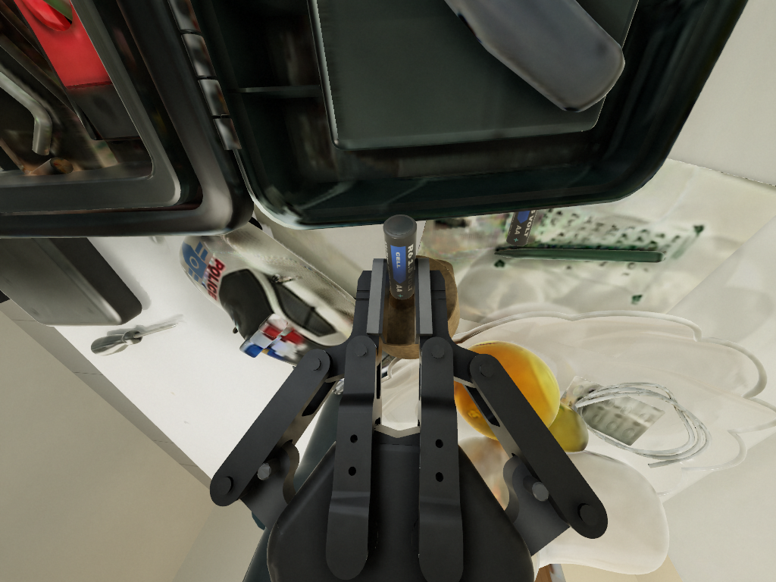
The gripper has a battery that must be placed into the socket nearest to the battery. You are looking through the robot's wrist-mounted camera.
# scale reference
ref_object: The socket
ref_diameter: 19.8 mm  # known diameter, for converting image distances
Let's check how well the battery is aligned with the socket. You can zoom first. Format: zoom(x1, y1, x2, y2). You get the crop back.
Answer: zoom(310, 240, 450, 380)
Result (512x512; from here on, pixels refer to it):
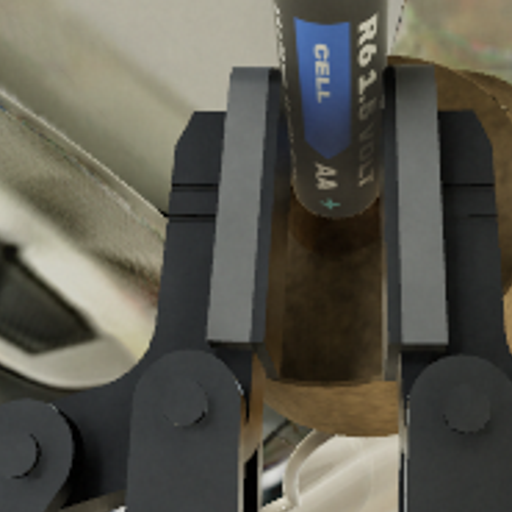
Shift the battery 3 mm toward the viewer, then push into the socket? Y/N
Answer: No. That move goes the wrong way. Tilt the battery's tail end 12 degrees to the left and 5 degrees away from the viewer, pivoting on its leading end. Move the battery 3 mm away from the viewer. Then guide it straight in.
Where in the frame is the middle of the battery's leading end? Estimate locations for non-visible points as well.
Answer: (337, 184)
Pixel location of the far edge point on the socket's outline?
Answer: (320, 159)
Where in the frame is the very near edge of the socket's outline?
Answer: (362, 248)
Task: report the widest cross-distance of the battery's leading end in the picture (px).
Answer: 89
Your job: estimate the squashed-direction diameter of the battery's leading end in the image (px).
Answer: 75
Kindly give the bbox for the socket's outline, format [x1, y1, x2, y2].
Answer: [284, 152, 399, 255]
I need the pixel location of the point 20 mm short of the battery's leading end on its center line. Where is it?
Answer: (334, 106)
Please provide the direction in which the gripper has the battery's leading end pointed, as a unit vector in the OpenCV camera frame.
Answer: [0.07, 0.54, 0.84]
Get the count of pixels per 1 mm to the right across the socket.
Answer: 6.0
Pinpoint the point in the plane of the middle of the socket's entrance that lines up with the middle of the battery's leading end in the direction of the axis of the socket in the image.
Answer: (350, 212)
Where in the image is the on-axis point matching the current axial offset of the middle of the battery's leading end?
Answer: (327, 173)
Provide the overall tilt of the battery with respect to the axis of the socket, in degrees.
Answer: 13
